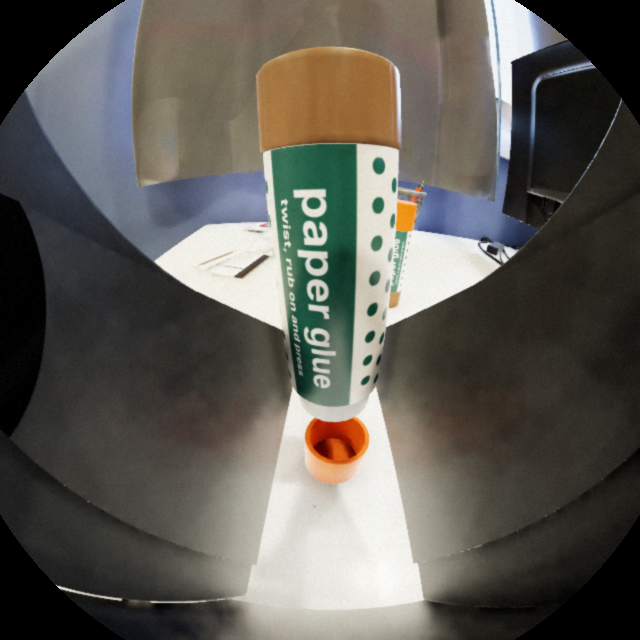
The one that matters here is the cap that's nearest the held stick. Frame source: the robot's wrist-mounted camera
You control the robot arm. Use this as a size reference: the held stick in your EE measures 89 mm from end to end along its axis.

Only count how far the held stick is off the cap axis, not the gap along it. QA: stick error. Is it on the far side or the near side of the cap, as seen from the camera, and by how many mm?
Near side, 3.9 mm

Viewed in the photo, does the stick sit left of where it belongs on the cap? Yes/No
Yes

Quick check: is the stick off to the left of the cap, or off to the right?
It's off to the left.

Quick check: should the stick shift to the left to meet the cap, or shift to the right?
It should shift to the right.

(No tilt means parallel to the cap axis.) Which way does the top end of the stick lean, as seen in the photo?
Left

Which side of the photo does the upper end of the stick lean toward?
The left.

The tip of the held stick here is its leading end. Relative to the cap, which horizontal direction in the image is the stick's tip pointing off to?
Right
